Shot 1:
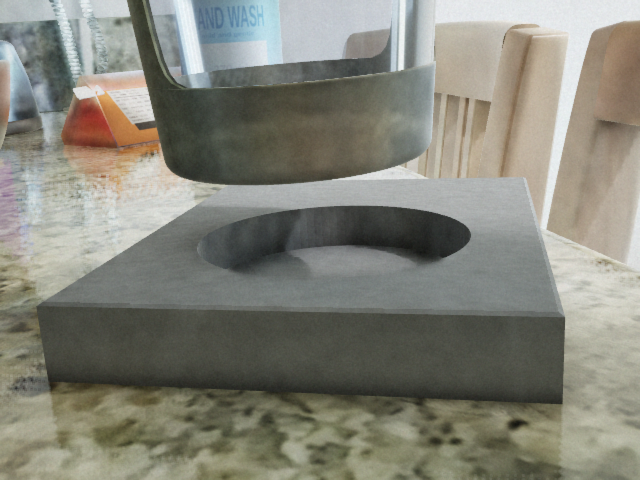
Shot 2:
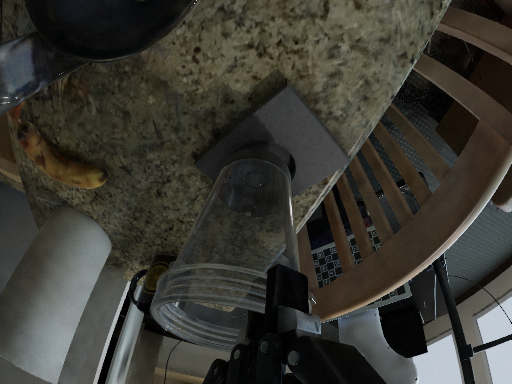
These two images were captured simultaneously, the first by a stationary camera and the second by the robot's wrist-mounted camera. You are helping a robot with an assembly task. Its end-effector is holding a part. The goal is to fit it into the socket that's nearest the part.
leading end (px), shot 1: [299, 158]
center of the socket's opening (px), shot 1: [333, 235]
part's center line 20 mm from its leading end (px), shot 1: [292, 80]
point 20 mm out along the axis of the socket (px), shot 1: [329, 161]
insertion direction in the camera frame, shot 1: [0.06, 0.96, 0.26]
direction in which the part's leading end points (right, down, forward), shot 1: [0.08, 0.95, 0.29]
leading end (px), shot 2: [256, 176]
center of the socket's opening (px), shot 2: [262, 169]
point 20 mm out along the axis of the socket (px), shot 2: [261, 180]
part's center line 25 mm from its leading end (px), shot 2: [253, 192]
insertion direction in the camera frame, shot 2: [0.08, -0.65, 0.76]
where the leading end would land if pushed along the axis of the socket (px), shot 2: [257, 164]
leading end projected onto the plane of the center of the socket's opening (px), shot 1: [304, 235]
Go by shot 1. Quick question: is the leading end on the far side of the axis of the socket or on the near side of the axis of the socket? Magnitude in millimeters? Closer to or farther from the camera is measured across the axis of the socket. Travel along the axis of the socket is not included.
far side, 2.2 mm
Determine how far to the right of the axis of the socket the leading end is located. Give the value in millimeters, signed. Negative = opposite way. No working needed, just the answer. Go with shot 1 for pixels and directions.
-7.8
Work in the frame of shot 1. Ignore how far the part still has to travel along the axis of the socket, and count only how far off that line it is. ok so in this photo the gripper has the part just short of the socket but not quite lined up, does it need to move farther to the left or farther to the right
farther to the right
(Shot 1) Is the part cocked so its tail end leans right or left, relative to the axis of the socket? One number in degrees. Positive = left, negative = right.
1
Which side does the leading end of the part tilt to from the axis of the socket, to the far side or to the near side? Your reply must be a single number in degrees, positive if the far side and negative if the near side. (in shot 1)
1
